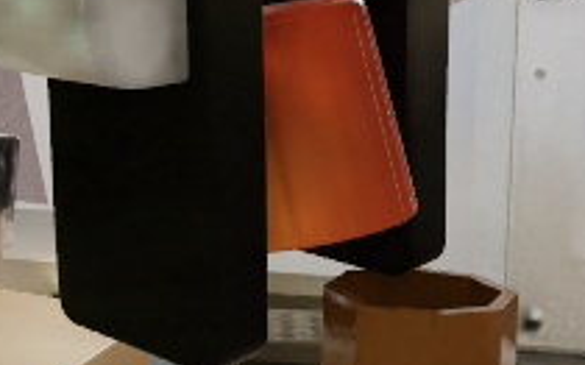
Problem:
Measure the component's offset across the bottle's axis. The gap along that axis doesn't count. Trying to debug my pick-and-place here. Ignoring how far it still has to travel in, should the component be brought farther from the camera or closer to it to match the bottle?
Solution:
Farther
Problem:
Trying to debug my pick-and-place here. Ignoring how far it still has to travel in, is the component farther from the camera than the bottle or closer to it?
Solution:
Closer
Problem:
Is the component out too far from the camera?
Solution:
No
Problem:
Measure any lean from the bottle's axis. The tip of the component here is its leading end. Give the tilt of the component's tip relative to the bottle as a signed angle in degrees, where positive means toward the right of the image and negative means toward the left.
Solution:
+11.2°
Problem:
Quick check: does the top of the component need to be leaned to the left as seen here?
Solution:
No.
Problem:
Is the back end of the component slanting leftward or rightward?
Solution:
It slants leftward.
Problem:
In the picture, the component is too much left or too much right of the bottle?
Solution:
Too much left
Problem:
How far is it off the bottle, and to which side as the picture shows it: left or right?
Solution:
12 mm to the left
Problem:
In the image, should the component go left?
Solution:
No
